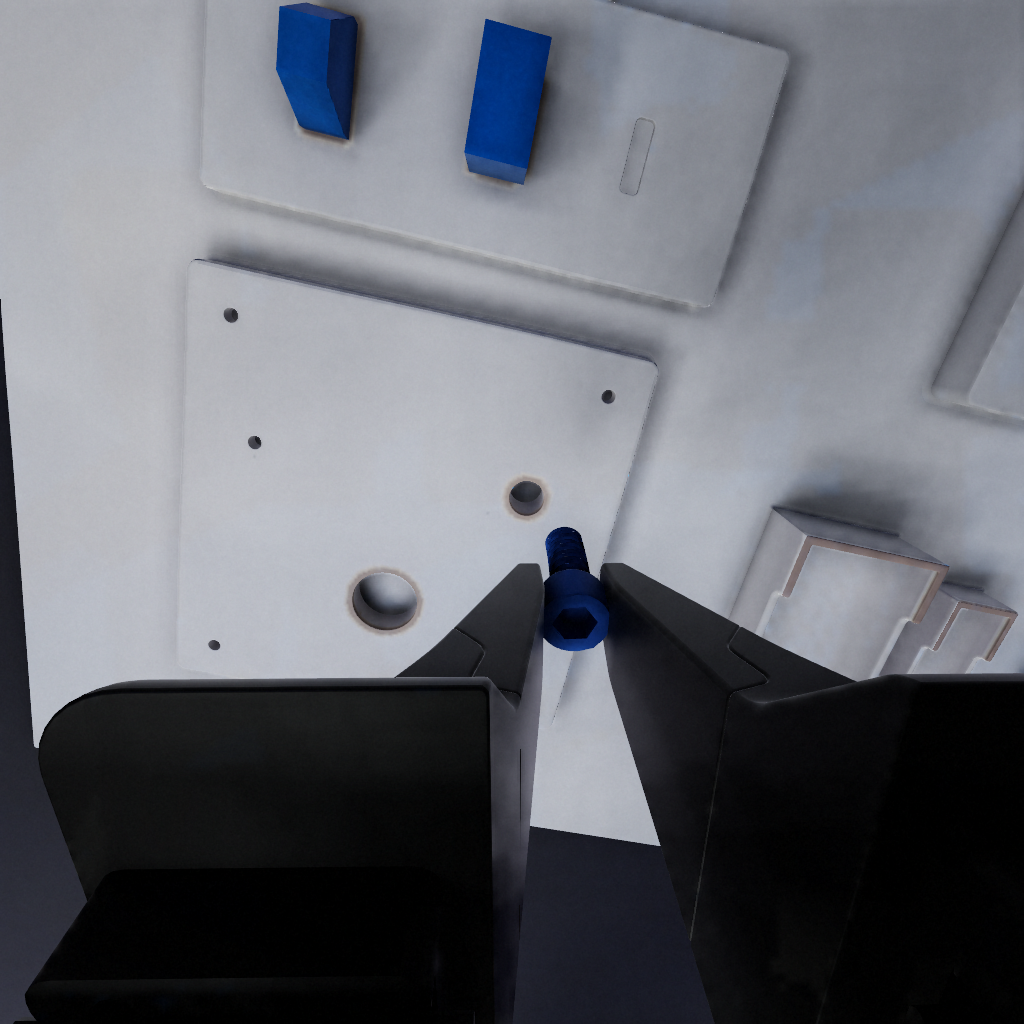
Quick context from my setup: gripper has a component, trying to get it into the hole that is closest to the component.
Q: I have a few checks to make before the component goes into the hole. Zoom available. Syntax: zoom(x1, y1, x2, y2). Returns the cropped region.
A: zoom(440, 440, 670, 670)
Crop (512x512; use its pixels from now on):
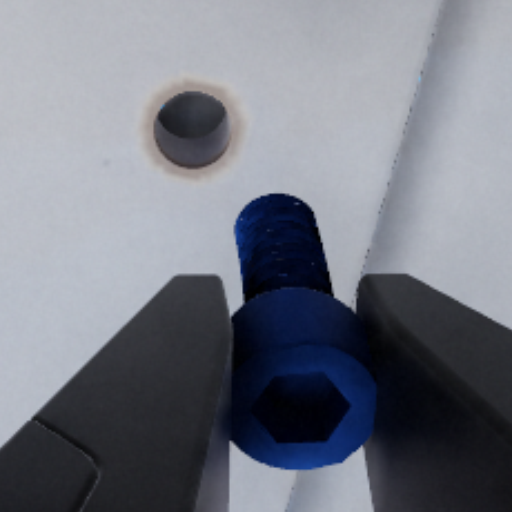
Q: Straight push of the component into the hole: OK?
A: Not yet. Tilt the component's rear end 2 deg to the right and 6 deg nearer to the camera, pivoting on its leading end. Move the component 7 mm to the left and 2 mm nearer to the camera. Then guide it straight in.
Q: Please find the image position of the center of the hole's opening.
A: [192, 130]
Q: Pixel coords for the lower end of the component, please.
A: [275, 226]
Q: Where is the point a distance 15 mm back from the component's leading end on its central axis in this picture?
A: [287, 313]
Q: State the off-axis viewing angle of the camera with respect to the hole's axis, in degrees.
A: 19
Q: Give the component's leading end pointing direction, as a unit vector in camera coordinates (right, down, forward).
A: [0.01, -0.45, 0.89]
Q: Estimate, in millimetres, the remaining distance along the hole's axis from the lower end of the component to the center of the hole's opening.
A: 27 mm
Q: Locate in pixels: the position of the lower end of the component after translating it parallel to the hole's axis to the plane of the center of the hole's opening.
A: [254, 132]
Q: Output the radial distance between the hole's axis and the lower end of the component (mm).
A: 7
